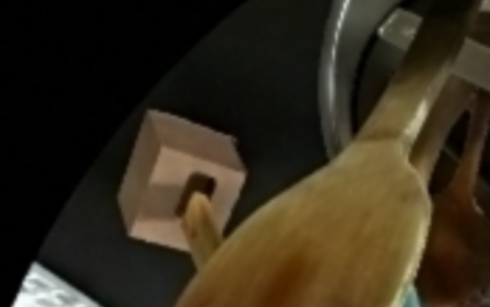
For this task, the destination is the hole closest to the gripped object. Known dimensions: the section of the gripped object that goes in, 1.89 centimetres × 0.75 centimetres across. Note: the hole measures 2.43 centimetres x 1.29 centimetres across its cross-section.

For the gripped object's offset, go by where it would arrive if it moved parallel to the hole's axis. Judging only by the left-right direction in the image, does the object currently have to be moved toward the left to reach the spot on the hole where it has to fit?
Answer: No
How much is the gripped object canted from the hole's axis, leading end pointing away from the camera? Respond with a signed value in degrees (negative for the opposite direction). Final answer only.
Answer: -1
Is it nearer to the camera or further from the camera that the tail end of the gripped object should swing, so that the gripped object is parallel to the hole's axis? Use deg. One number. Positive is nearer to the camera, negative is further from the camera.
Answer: 1
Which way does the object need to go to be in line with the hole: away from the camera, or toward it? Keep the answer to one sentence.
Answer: It needs to go toward the camera.
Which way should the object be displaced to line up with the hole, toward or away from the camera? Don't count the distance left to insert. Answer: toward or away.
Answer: toward
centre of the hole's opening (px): x=195, y=198
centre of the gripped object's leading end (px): x=192, y=209
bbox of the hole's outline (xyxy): [175, 172, 216, 222]
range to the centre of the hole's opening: 39.0 cm
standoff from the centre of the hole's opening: 4.2 mm
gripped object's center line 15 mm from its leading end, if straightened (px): x=199, y=227
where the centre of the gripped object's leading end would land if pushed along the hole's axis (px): x=191, y=204
